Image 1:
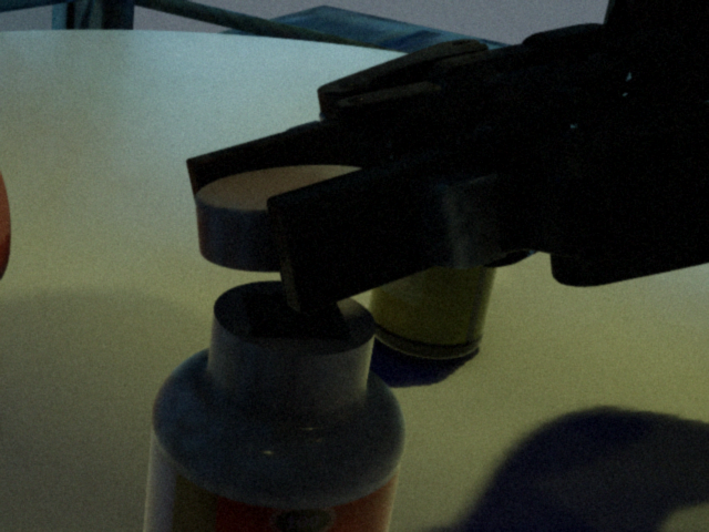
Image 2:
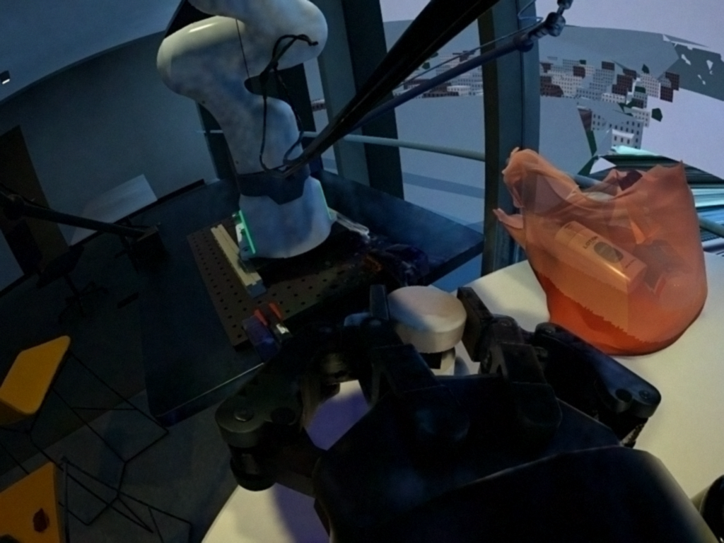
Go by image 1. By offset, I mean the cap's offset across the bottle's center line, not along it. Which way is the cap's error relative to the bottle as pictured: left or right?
Left

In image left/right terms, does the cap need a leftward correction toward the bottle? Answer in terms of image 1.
No

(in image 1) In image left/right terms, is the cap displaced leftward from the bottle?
Yes

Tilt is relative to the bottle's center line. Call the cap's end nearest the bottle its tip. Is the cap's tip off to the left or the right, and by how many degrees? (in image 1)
The right, 12°

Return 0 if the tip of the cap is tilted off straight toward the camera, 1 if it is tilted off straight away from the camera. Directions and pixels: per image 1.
0

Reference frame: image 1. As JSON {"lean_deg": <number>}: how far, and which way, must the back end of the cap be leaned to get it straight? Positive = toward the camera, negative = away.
{"lean_deg": 5}

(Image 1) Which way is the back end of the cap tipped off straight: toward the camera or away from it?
The back end is tipped away from the camera.
